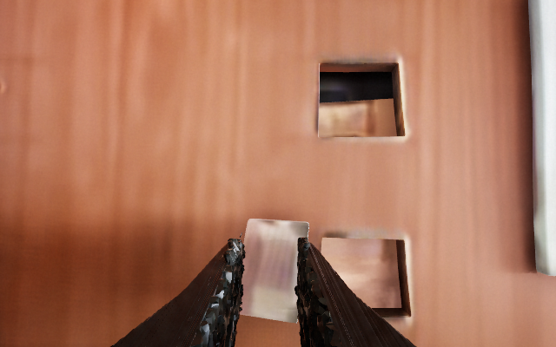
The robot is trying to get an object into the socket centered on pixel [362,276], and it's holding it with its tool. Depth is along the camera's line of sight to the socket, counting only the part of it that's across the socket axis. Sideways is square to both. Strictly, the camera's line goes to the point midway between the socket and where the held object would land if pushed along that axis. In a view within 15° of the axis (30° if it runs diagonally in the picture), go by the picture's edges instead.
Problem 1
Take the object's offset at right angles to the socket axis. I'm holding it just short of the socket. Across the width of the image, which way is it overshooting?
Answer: To the left.
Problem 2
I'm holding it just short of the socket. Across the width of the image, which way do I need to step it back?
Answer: To the right.
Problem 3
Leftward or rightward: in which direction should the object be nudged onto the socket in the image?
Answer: Rightward
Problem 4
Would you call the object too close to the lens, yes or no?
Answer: Yes
